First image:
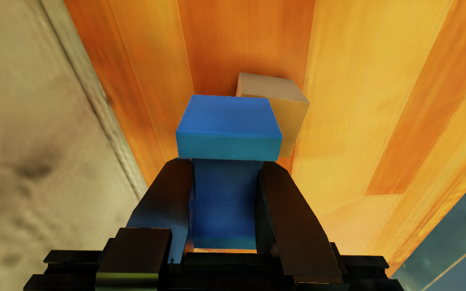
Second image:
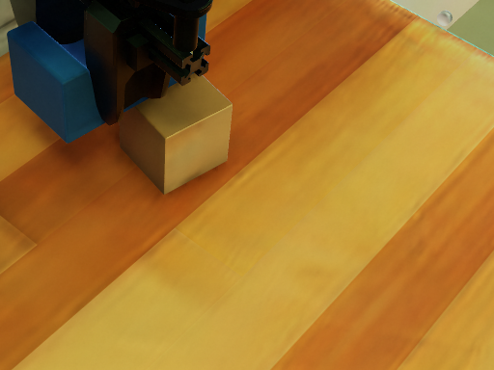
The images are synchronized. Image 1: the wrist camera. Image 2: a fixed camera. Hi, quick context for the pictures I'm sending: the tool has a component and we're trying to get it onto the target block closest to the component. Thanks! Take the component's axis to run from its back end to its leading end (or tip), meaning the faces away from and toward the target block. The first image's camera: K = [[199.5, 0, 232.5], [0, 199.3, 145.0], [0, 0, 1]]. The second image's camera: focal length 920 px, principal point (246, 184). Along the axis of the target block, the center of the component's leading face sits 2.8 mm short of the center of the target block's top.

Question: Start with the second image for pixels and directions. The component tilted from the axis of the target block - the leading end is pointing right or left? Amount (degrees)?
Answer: Left, 1°
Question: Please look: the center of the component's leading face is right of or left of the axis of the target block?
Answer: Left
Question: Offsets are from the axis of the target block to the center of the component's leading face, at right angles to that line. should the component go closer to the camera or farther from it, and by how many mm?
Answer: closer to the camera, 4.2 mm
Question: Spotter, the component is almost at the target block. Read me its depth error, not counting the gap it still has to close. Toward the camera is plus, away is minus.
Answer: -4.2 mm
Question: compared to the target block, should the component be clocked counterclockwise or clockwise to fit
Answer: clockwise
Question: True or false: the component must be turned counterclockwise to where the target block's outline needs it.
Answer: False
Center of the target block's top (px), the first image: (267, 129)
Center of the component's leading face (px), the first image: (227, 156)
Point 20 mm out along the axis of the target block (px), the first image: (275, 157)
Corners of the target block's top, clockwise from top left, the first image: (240, 92), (312, 102), (289, 159), (230, 152)
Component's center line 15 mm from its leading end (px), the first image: (226, 179)
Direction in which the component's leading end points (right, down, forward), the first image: [-0.01, -0.57, 0.83]
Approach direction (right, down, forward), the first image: [0.00, -0.58, 0.82]
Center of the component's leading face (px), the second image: (111, 81)
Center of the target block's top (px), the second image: (175, 96)
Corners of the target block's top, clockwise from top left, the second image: (115, 88), (184, 56), (234, 104), (164, 139)
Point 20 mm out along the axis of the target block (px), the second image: (176, 53)
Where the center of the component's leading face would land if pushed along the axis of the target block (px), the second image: (111, 87)
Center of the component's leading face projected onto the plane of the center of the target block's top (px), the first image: (227, 153)
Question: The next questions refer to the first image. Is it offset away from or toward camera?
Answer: Away
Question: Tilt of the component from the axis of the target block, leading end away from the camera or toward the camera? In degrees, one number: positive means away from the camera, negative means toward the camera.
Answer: +1
